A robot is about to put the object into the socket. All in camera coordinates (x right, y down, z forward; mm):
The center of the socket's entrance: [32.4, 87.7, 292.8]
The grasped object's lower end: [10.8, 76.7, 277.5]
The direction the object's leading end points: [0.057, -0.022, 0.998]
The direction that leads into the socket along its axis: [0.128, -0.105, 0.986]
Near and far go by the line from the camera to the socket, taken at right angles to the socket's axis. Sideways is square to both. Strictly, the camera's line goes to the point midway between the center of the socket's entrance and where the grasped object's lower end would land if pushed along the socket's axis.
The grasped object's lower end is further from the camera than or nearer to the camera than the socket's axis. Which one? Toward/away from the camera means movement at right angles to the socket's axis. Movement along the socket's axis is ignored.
nearer
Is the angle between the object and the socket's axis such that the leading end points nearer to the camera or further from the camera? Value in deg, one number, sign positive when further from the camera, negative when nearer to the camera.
5
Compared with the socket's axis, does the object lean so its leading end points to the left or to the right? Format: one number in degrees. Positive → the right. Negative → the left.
-3
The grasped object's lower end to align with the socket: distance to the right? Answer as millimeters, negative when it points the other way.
20.9
